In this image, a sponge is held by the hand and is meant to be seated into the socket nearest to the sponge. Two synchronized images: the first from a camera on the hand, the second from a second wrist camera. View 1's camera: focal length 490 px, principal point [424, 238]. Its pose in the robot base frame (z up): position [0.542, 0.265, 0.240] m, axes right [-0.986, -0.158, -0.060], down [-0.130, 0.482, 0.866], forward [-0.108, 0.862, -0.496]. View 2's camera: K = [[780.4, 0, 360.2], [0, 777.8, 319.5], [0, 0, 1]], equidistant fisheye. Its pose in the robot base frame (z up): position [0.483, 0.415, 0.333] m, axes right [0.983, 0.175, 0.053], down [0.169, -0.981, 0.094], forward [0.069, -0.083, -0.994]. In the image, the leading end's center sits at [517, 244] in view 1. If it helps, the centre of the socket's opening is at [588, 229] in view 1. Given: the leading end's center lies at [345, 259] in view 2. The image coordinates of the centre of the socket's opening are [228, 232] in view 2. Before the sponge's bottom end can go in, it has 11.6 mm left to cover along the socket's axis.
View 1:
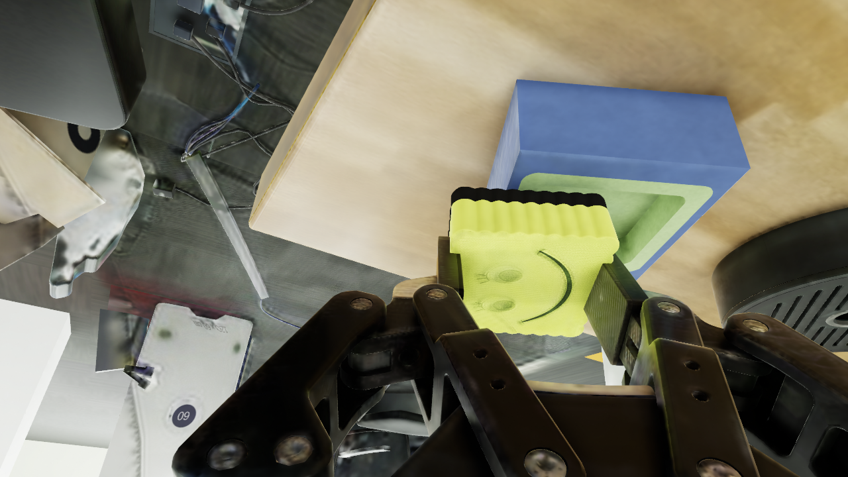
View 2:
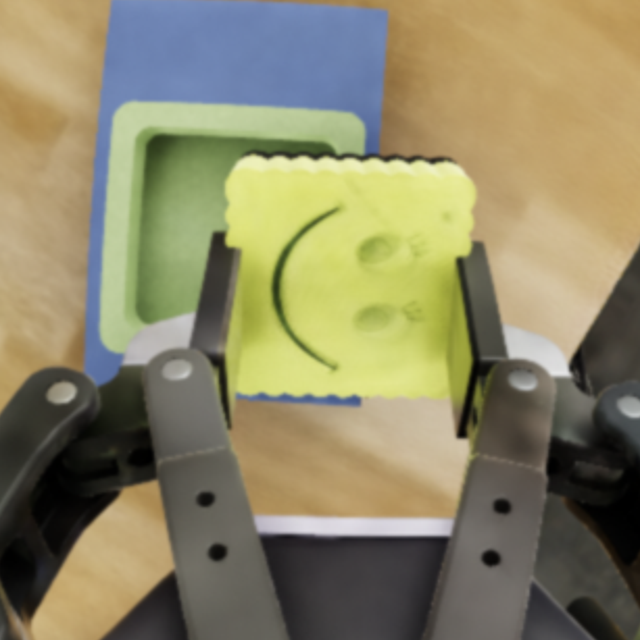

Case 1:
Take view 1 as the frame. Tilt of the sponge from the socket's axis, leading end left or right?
Left
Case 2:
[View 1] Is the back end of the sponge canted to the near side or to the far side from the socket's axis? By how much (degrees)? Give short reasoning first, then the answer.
If it were straight, the sponge would be seen about 61° from end-on
It's seen about 45° from end-on
Its back end leans 61 - 45 = 16° to the near side, so its leading end points to the far side
Final answer: Near side, 16 degrees
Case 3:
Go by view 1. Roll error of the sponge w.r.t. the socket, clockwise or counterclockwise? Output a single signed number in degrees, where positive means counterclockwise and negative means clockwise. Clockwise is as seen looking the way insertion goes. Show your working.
Across its leading end, its midline runs from [447, 240] to [587, 248]
Matched to the socket, that would run from [447, 238] to [586, 250]
So it's rolled about 2° counterclockwise
Final answer: 2
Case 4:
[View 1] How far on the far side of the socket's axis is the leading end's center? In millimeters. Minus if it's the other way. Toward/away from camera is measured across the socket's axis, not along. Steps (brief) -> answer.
Leading end at [517, 244], socket at [588, 229]
Gap along the axis ≈ 11.6 mm
Pushed straight in, it lands at [516, 217]
Its miss has a component of 18.5 px to the near side
Scale that way ≈ 1.38 px/mm
Offset = 18.5 / 1.38 = 13.4 mm
Final answer: -13.4
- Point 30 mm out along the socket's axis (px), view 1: [597, 302]
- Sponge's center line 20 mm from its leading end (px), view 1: [522, 286]
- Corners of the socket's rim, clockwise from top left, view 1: [539, 184], [690, 196], [627, 265], [508, 255]
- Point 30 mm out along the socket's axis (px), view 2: [212, 230]
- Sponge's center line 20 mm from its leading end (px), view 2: [347, 288]
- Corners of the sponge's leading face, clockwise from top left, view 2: [236, 149], [461, 156], [444, 360], [238, 355]
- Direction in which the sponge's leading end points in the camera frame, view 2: [-0.03, -0.37, 0.93]
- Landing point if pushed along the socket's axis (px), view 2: [344, 258]
